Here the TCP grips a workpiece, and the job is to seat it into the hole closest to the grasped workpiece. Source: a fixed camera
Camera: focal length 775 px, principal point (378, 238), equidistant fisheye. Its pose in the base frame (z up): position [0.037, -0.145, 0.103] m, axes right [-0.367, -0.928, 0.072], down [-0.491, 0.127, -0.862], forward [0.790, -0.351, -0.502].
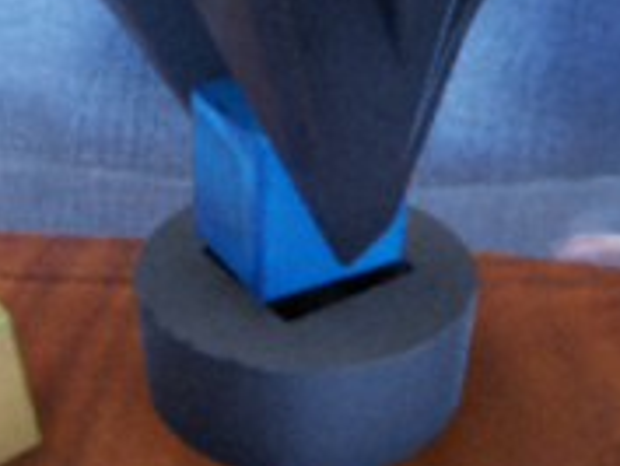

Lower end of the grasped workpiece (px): (294, 245)
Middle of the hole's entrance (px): (306, 258)
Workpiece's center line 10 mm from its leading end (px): (295, 197)
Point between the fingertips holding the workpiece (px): (313, 204)
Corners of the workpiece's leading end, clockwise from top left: (192, 230), (322, 197), (403, 261), (259, 306)
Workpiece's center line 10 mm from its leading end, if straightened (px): (295, 197)
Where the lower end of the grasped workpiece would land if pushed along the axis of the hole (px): (294, 257)
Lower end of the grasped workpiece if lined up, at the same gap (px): (306, 246)
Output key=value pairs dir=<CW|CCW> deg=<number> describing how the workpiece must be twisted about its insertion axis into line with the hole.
dir=CCW deg=6.3
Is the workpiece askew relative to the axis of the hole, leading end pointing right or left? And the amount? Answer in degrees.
Right, 0.3°
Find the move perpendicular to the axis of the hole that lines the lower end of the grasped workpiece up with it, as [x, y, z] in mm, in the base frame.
[-1.0, -2.1, 0.0]
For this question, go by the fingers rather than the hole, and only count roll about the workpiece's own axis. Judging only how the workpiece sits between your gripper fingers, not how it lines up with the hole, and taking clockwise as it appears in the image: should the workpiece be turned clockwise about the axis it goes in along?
No
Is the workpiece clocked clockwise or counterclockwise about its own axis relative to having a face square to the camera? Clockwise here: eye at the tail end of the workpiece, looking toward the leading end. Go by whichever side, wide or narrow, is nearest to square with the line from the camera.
Counterclockwise
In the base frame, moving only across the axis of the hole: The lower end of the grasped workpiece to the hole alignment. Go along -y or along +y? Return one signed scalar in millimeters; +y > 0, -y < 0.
-2.1
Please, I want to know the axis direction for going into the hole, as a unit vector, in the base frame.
[0.00, 0.00, -1.00]
